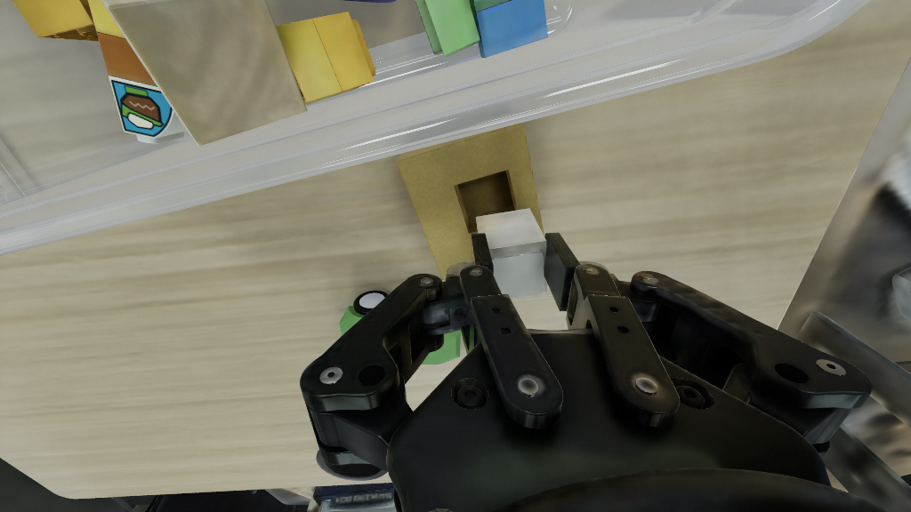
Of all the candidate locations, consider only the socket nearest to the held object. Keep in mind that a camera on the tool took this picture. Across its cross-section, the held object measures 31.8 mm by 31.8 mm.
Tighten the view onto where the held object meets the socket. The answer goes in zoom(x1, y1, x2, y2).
zoom(390, 140, 570, 320)
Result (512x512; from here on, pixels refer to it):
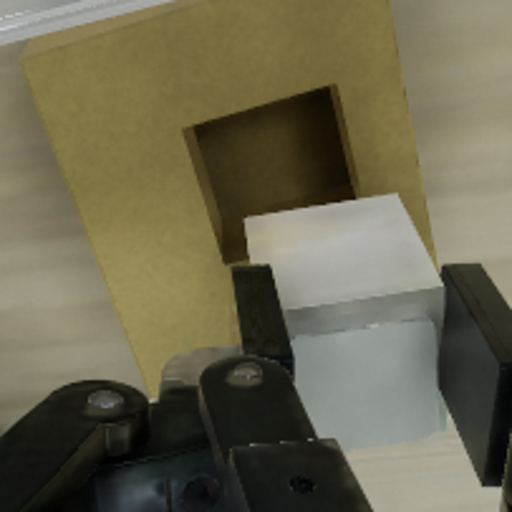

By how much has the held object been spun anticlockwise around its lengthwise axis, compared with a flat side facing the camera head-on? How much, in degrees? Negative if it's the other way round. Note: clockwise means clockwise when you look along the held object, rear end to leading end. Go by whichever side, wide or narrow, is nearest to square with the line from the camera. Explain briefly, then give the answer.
Across its leading end, its midline runs from [253, 283] to [401, 260]
Square to the camera, that would run from [255, 293] to [399, 249]
So it's rolled about 9° clockwise
Answer: -9

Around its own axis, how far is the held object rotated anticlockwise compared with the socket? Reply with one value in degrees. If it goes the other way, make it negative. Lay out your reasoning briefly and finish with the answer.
Across its leading end, its midline runs from [253, 283] to [401, 260]
Matched to the socket, that would run from [255, 291] to [400, 252]
So it's rolled about 7° clockwise
Answer: -7

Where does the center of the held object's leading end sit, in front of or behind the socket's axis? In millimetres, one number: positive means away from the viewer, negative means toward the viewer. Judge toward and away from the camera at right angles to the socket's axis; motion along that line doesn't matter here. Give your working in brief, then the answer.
Leading end at [326, 272], socket at [277, 179]
Gap along the axis ≈ 8.8 mm
Pushed straight in, it lands at [321, 253]
Its miss has a component of 83.7 px away from the viewer
Scale that way ≈ 4.2 px/mm
Offset = 83.7 / 4.2 = 19.9 mm
Answer: +19.9

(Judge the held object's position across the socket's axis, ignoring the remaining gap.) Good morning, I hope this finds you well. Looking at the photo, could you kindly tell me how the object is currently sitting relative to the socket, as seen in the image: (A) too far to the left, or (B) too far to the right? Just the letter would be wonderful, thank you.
B

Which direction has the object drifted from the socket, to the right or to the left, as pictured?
It has drifted to the right.

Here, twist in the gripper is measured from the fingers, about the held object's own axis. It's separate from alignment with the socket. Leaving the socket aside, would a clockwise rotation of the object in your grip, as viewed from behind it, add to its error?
No
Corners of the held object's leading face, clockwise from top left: [243, 217], [397, 192], [404, 322], [262, 344]
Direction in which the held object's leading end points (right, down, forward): [-0.02, -0.53, 0.84]
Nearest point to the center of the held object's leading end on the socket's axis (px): [281, 195]
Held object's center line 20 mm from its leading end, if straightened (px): [339, 318]
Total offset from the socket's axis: 20.6 mm
